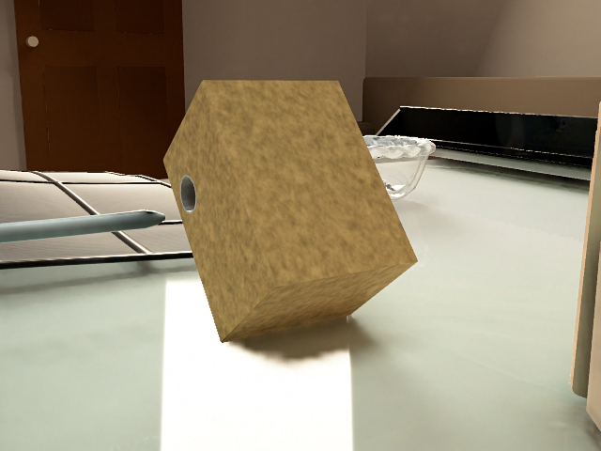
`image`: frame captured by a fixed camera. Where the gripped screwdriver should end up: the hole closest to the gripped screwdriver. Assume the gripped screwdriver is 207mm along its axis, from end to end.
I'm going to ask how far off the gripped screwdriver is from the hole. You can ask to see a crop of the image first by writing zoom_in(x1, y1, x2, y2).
zoom_in(90, 150, 240, 300)
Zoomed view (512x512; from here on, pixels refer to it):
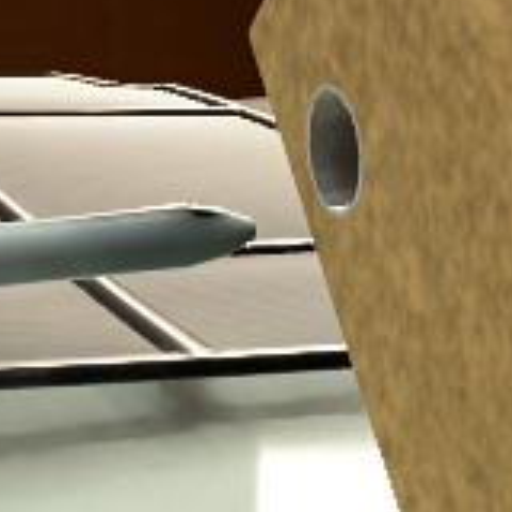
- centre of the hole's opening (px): (333, 150)
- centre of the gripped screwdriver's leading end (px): (254, 229)
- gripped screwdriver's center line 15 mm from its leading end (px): (78, 246)
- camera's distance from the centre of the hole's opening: 21.0 cm
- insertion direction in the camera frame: [0.84, -0.11, 0.53]
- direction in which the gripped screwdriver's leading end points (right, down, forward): [0.86, -0.10, 0.51]
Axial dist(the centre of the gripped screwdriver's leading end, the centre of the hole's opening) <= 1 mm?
no
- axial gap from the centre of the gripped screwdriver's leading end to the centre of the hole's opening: 9.0 mm
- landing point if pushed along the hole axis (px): (352, 218)
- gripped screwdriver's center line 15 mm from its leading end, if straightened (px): (79, 248)
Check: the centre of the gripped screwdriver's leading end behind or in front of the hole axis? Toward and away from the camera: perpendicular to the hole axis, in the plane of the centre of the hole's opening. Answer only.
in front
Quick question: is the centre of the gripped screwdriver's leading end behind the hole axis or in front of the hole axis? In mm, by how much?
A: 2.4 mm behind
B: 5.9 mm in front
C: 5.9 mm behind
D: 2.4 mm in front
D
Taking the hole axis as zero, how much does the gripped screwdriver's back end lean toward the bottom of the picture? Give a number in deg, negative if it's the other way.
-0.7
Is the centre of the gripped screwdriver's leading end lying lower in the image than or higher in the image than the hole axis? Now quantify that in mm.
lower, 6.0 mm
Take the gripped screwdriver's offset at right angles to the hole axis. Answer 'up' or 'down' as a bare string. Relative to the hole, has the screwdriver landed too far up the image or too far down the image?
down
